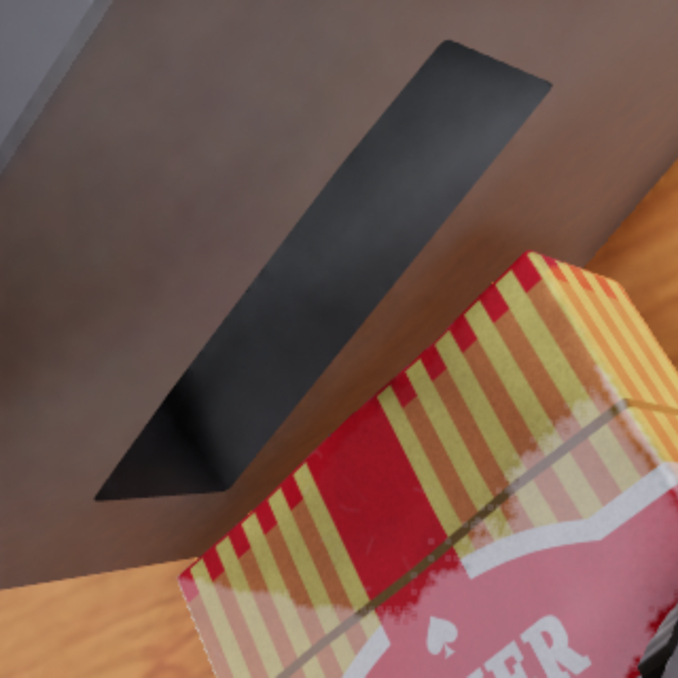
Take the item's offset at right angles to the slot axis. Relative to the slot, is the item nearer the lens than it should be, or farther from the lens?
Farther

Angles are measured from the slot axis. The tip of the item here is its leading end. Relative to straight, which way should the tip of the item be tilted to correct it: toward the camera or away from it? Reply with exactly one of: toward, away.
toward

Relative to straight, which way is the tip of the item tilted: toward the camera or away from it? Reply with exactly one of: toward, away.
away

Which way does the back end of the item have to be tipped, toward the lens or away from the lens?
Away from the lens

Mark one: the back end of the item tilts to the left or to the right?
left

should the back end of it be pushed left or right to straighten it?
right
